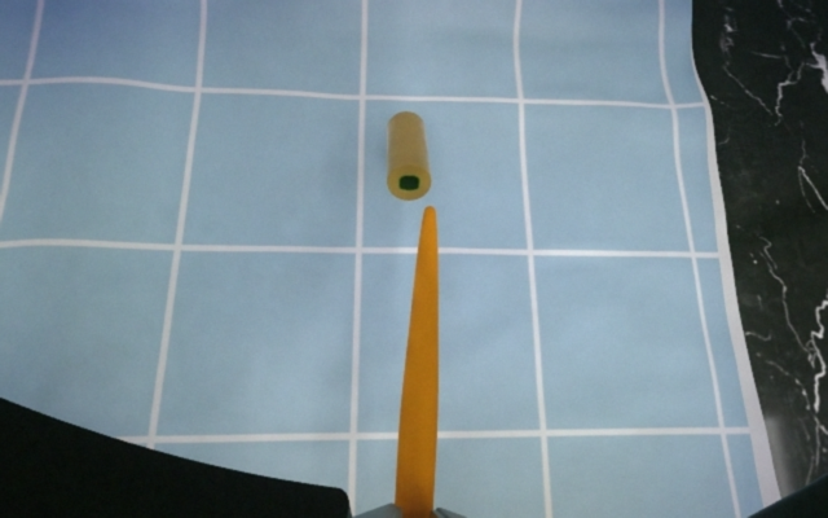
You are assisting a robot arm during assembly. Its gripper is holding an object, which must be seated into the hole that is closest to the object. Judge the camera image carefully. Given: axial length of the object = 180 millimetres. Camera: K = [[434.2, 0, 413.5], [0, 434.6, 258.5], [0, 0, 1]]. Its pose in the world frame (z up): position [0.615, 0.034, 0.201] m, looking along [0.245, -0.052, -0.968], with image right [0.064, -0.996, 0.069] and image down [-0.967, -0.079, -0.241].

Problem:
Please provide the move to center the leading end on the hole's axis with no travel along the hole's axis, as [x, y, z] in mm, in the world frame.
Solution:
[2.3, 7.7, 4.9]

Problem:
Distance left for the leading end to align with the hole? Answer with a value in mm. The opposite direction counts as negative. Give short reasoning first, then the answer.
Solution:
Leading end at (430, 207), hole at (409, 183)
Gap along the axis ≈ 6.6 mm
Pushed straight in, it lands at (428, 196)
Its miss has a component of 18.4 px right
Scale that way ≈ 2.72 px/mm
Offset = 18.4 / 2.72 = 6.8 mm
So: +6.8

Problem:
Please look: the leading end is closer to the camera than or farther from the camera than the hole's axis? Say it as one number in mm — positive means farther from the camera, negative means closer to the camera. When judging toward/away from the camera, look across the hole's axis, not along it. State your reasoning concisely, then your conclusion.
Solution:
Leading end at (430, 207), hole at (409, 183)
Gap along the axis ≈ 6.6 mm
Pushed straight in, it lands at (428, 196)
Its miss has a component of 14.6 px farther from the camera
Scale that way ≈ 2.19 px/mm
Offset = 14.6 / 2.19 = 6.7 mm
So: +6.7

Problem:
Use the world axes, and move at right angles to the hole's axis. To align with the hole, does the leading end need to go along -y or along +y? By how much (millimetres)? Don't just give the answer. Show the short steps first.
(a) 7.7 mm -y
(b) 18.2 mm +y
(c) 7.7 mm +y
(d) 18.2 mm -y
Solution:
Move right ≈ -6.7 mm, along [0.14, -0.98, 0.11]
Move farther from the camera ≈ -6.7 mm, along [-0.48, -0.17, -0.86]
y: -6.7 × -0.98 + -6.7 × -0.17 = 7.7 mm
So: c

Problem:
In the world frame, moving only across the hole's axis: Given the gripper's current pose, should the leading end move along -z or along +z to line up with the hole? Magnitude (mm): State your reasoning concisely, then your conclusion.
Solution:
Move right ≈ -6.7 mm, along [0.14, -0.98, 0.11]
Move farther from the camera ≈ -6.7 mm, along [-0.48, -0.17, -0.86]
z: -6.7 × 0.11 + -6.7 × -0.86 = 5.0 mm
So: +z, 5.0 mm

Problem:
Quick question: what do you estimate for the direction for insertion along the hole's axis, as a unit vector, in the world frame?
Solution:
[0.86, 0.06, -0.50]

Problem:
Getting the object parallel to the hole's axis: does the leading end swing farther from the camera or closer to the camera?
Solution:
Farther

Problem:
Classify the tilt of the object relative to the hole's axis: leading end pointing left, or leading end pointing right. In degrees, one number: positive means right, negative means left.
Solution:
+6
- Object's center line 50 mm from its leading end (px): (423, 326)
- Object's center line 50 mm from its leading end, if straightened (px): (442, 320)
